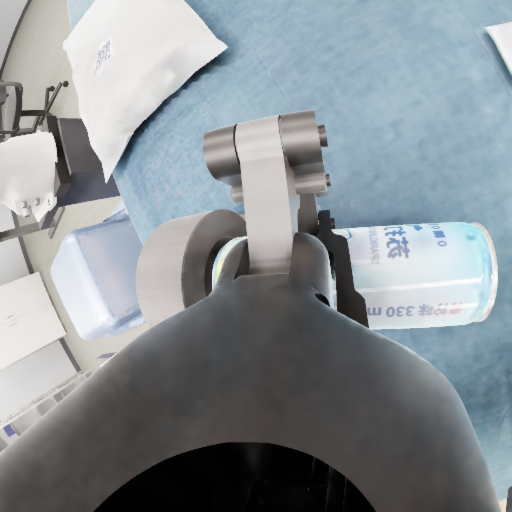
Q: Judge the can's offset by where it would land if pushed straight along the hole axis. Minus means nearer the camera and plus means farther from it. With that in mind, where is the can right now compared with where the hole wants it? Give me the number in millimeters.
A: -5.1 mm
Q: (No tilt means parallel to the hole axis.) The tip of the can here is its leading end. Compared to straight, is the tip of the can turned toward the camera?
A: Yes
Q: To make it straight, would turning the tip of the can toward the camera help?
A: No
